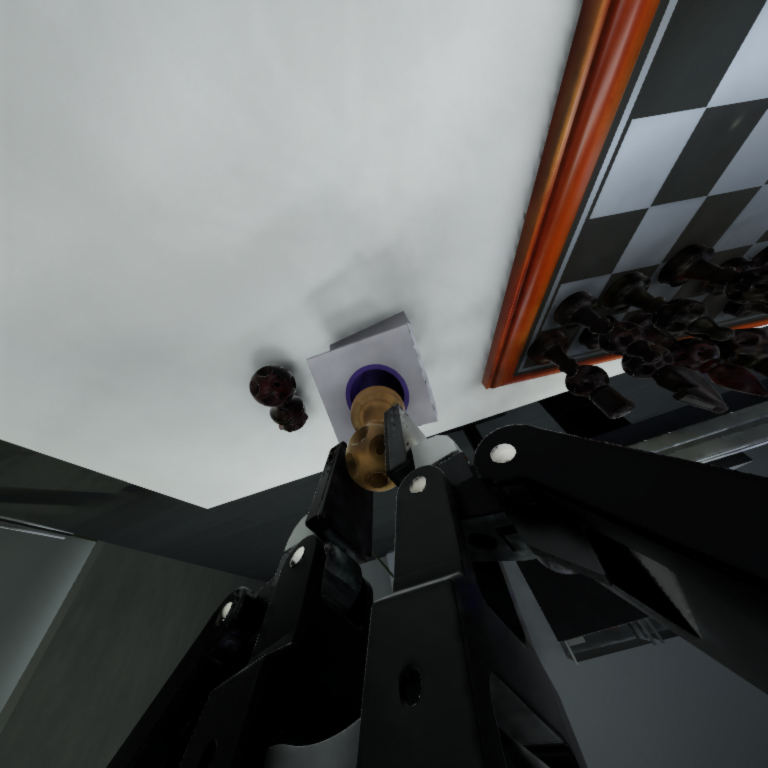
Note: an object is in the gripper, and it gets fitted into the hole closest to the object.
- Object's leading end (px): (378, 410)
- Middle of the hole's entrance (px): (376, 396)
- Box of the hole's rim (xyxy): [350, 369, 404, 422]
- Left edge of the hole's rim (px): (350, 395)
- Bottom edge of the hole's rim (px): (376, 422)
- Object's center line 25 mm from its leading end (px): (376, 431)
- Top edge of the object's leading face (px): (378, 385)
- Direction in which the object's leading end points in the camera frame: [0.00, -0.29, 0.96]
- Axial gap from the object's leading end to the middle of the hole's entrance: 6.3 mm
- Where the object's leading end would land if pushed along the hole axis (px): (380, 407)

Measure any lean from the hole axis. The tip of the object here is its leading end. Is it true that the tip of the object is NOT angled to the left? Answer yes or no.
no

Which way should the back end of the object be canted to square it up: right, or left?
It should be canted left.

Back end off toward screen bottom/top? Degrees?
Toward screen bottom, 4°

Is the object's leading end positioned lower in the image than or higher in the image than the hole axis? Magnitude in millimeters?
6.5 mm lower

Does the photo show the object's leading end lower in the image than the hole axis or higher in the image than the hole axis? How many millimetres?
6.5 mm lower
